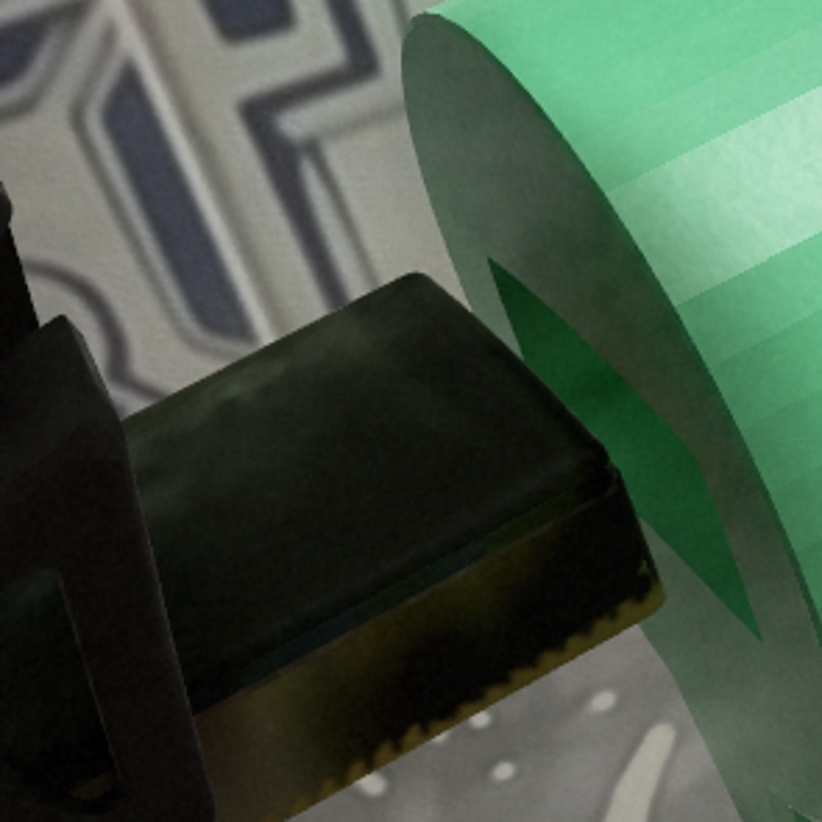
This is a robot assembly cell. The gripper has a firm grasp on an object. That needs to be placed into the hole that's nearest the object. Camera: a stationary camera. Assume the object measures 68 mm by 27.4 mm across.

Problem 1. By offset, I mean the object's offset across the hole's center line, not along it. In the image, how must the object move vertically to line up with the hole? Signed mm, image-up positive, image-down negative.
-6.3 mm
